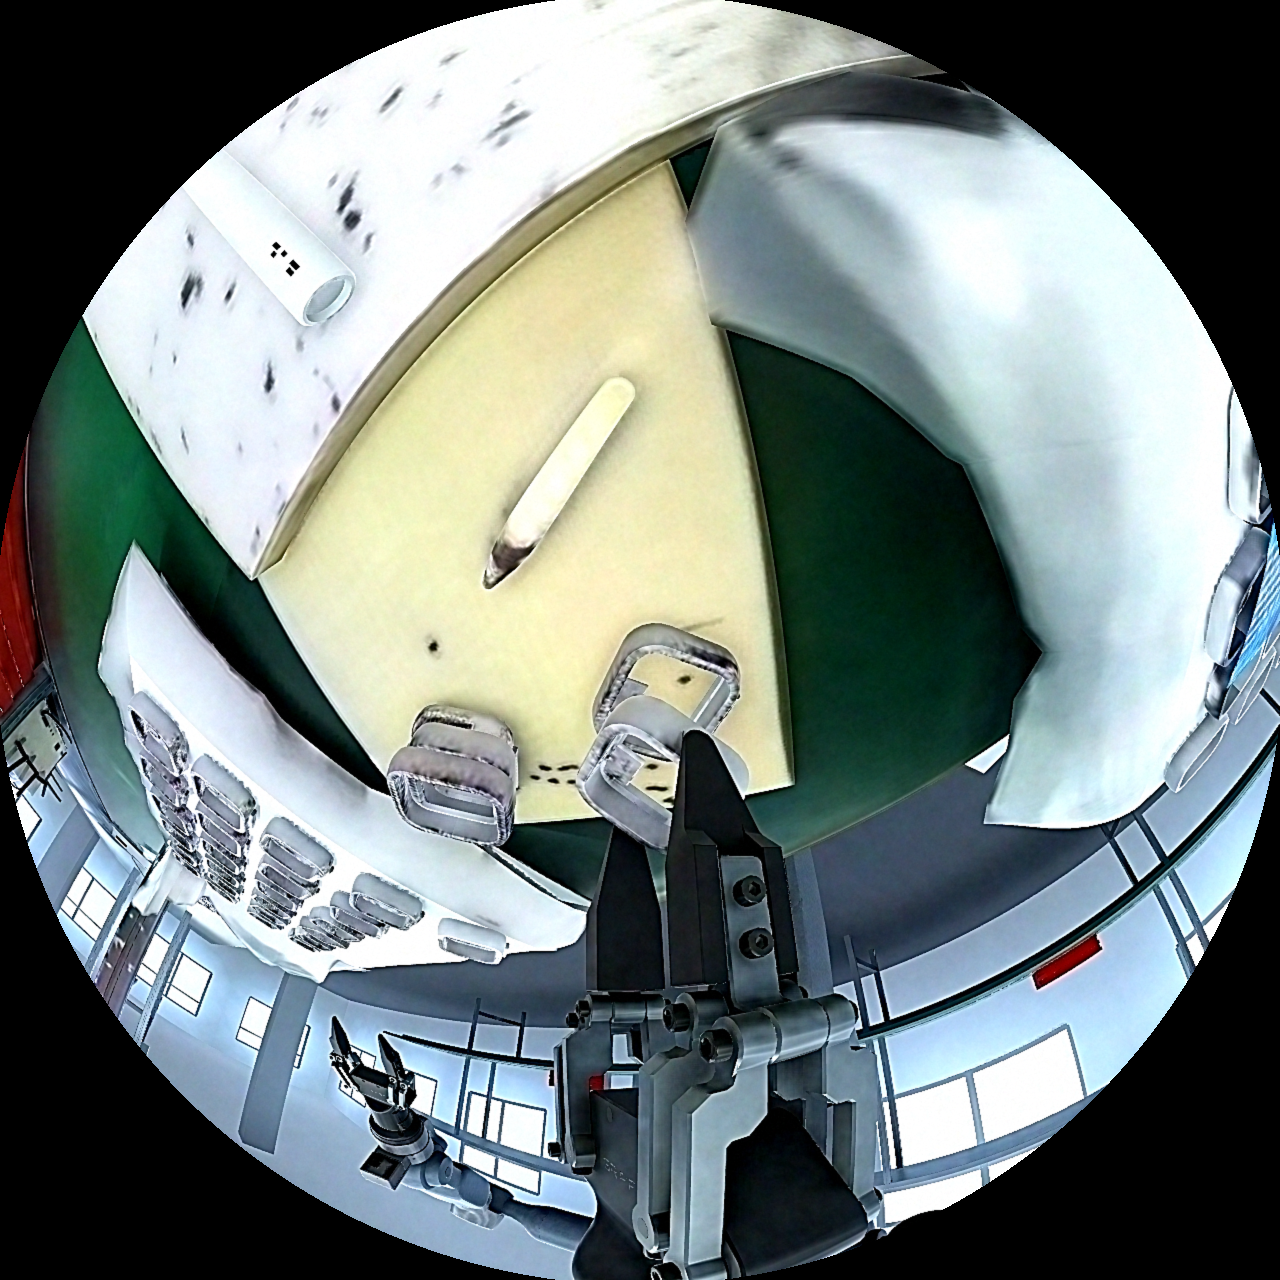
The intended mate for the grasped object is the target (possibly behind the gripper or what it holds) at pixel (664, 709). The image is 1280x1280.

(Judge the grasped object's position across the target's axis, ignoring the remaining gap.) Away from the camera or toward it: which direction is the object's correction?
Toward the camera.

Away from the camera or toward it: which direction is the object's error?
Away from the camera.

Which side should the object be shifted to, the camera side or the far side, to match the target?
The camera side, 2 mm.

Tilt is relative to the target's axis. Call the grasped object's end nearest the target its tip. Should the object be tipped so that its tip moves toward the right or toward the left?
Its tip should move toward the left.

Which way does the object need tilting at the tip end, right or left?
Left

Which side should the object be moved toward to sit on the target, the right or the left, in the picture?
right

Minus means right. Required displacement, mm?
-1 mm

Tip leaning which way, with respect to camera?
Away from the camera.

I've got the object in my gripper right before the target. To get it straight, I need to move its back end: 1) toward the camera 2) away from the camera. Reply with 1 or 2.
2
